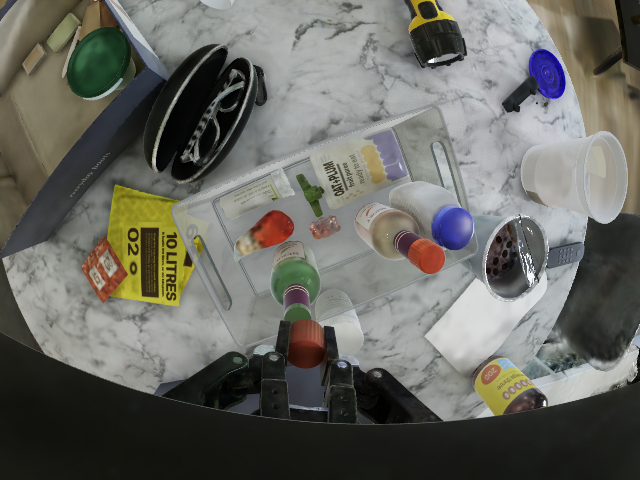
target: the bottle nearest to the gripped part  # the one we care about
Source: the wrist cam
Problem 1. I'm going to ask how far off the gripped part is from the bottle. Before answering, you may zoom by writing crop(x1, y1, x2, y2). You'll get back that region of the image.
crop(250, 270, 350, 370)
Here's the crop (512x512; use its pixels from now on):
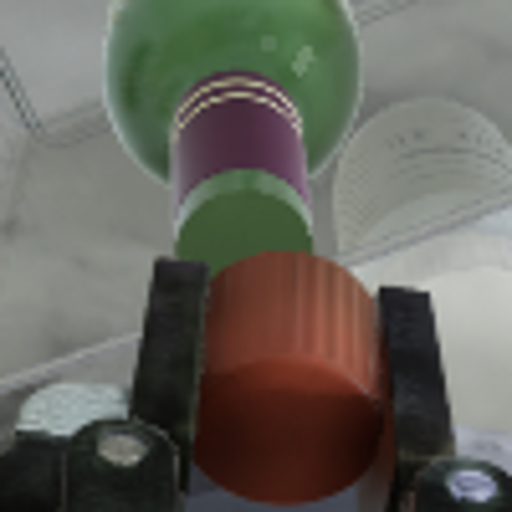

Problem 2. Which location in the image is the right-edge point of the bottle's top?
[314, 246]

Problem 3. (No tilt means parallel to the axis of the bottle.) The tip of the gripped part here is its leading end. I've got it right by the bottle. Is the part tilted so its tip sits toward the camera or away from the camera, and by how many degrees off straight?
Tip toward the camera, 7°

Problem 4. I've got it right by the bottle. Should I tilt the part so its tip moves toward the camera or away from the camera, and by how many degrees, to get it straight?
Tip away from the camera, 7°

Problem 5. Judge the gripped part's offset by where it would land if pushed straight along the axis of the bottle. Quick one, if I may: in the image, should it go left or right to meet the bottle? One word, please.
left

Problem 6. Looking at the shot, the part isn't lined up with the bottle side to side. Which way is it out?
Right

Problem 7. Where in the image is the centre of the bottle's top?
[244, 252]

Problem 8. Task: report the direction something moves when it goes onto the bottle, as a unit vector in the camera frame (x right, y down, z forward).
[-0.10, -0.22, 0.97]

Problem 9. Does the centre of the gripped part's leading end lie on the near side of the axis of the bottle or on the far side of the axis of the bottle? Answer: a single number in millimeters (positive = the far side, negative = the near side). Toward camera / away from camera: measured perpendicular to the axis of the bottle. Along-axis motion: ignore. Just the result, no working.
-6.5

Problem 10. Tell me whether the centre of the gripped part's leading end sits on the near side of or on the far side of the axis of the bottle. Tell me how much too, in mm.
Near side, 6.5 mm

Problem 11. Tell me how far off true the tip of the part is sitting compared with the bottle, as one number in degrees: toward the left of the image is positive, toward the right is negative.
-4°

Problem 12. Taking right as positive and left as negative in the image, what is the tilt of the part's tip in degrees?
4°

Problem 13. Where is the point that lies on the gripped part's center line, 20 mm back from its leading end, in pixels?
[283, 427]

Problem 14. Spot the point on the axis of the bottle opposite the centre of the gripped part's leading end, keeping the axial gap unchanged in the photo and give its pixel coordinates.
[253, 373]

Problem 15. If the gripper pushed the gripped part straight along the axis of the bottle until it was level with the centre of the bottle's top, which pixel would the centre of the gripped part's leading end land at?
[272, 211]
